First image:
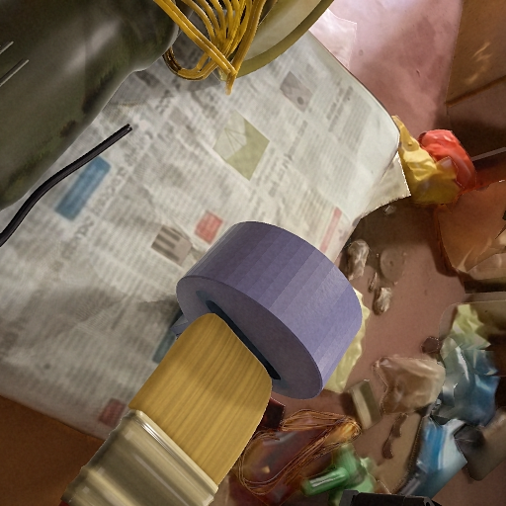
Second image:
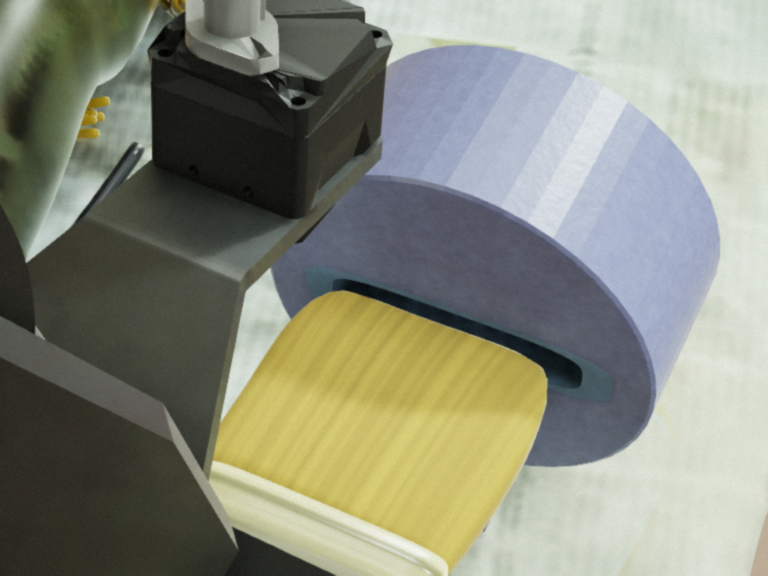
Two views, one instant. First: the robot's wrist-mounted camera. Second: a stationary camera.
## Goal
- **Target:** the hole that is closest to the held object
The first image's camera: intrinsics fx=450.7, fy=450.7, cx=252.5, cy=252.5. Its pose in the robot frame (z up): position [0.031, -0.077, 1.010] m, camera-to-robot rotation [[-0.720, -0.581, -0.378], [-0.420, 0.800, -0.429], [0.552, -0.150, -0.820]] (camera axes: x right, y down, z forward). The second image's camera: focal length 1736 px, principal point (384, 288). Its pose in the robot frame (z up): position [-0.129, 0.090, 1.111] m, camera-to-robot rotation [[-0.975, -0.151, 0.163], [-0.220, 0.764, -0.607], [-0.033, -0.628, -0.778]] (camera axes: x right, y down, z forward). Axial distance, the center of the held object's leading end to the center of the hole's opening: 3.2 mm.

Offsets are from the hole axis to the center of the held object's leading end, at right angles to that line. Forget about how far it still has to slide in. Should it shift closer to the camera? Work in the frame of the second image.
No
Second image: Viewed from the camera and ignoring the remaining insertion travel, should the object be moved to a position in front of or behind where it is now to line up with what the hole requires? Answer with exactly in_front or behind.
behind
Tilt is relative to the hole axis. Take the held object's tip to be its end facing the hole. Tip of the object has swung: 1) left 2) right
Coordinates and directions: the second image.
2
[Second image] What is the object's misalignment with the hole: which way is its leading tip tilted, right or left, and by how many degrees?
Right, 3 degrees
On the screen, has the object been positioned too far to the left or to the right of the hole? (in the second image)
It has been positioned too far to the left.
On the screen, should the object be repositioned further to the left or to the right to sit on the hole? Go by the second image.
It should be repositioned further to the right.
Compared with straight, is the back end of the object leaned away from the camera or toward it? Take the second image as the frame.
Toward the camera
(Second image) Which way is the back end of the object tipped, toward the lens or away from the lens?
Toward the lens
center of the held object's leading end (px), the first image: (244, 344)
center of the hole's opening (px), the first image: (243, 341)
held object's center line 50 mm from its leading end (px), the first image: (186, 427)
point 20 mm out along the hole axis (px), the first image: (220, 371)
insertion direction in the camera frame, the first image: [0.57, -0.65, 0.50]
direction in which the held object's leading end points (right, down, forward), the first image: [0.50, -0.62, 0.61]
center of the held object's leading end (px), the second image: (444, 327)
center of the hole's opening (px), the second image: (454, 332)
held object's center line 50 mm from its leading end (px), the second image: (339, 485)
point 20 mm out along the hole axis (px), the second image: (416, 400)
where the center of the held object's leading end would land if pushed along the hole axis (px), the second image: (450, 316)
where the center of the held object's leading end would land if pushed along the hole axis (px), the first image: (248, 340)
